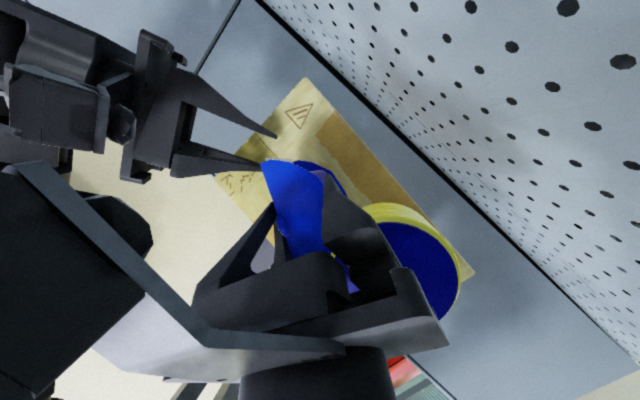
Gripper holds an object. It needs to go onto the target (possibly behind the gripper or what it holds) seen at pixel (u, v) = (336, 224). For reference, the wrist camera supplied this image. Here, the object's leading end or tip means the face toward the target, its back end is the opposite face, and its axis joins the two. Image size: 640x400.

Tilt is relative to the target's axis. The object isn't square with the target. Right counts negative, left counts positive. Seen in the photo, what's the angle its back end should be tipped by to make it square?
-4°

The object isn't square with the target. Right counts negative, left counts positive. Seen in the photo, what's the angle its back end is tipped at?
4°

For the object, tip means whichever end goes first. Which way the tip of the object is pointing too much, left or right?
It points too much to the right.
